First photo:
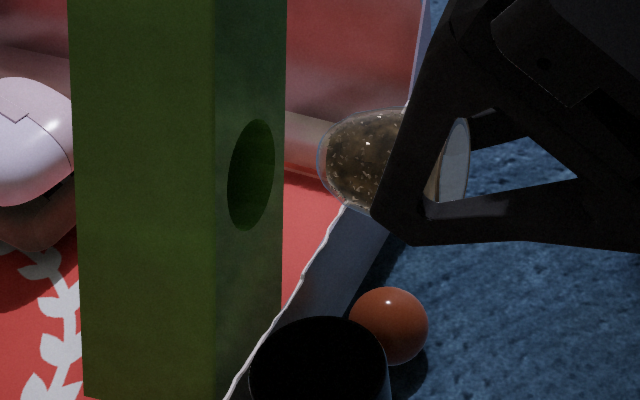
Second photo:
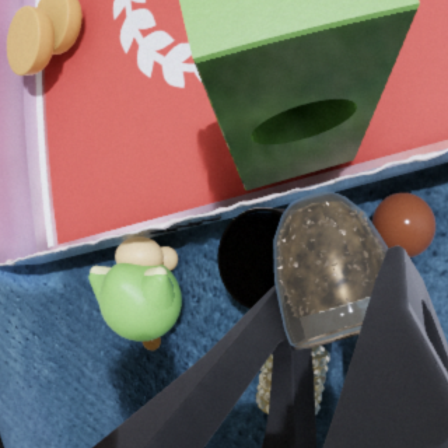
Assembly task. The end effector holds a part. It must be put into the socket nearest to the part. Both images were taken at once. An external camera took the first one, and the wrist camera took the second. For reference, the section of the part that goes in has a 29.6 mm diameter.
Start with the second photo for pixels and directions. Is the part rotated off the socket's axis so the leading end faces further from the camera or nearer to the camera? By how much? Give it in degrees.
further, 1.1 degrees
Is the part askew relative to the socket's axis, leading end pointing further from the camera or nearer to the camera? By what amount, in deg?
further, 1.1 degrees
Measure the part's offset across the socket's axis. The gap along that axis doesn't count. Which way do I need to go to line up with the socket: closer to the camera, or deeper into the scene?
Deeper into the scene.
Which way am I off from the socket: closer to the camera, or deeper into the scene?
Closer to the camera.
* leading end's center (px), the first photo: (324, 155)
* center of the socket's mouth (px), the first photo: (252, 175)
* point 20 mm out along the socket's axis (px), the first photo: (320, 185)
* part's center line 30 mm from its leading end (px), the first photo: (437, 169)
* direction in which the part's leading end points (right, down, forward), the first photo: [-0.93, -0.13, 0.35]
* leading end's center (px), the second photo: (311, 199)
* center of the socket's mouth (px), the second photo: (304, 123)
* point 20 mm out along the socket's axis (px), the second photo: (325, 190)
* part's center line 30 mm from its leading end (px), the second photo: (346, 314)
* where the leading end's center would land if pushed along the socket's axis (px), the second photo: (286, 116)
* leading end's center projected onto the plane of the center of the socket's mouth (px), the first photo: (244, 144)
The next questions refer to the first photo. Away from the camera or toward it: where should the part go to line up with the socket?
Away from it
